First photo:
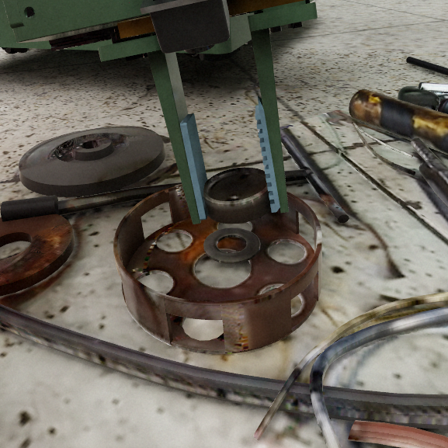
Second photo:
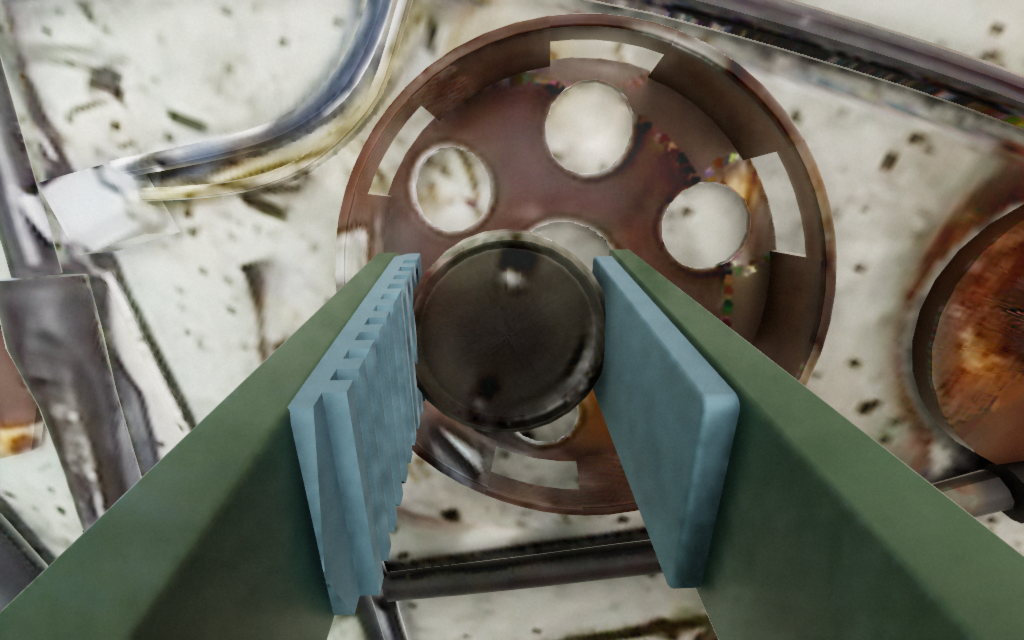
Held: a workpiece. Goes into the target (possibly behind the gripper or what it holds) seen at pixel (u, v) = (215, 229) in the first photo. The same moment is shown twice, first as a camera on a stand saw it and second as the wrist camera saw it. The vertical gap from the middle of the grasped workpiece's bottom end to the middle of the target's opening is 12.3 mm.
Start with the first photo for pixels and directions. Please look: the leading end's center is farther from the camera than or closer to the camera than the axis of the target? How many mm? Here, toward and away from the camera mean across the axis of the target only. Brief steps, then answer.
Leading end at x=240, y=204, target at x=215, y=229
Gap along the axis ≈ 12.3 mm
Pushed straight in, it lands at x=241, y=226
Its miss has a component of 2.3 px farther from the camera
Scale that way ≈ 1.21 px/mm
Offset = 2.3 / 1.21 = 1.9 mm
So: 1.9 mm farther
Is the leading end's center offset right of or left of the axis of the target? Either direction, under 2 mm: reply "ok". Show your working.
Leading end at x=240, y=204, target at x=215, y=229
Gap along the axis ≈ 12.3 mm
Pushed straight in, it lands at x=241, y=226
Its miss has a component of 26.0 px right
Scale that way ≈ 2.09 px/mm
Offset = 26.0 / 2.09 = 12.4 mm
So: Right
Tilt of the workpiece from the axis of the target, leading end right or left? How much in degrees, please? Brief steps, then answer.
Leading end at x=240, y=204
10 mm back along its center line: x=236, y=185
If it were straight, that would be at x=239, y=185
The difference has a component of 2.9 px left
At about 2.17 px/mm, that's 2.9 / 2.17 = 1.3 mm
Its back end leans asin(1.3 / 10) = 7° that way, so its leading end points right
So: 7 degrees right
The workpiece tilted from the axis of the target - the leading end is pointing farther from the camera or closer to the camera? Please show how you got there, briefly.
Leading end at x=240, y=204
10 mm back along its center line: x=236, y=185
If it were straight, that would be at x=239, y=185
The difference has a component of 0.4 px farther from the camera
At about 1.08 px/mm, that's 0.4 / 1.08 = 0.4 mm
Its back end leans asin(0.4 / 10) = 2° that way, so its leading end points closer to the camera
So: Closer
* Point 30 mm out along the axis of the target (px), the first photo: x=211, y=174
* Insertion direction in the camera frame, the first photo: [0.08, 0.92, 0.40]
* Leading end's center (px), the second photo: x=505, y=321
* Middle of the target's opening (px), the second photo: x=573, y=294
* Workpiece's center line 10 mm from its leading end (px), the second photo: x=506, y=337
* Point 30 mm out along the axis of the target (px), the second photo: x=579, y=332
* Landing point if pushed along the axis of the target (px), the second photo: x=512, y=307
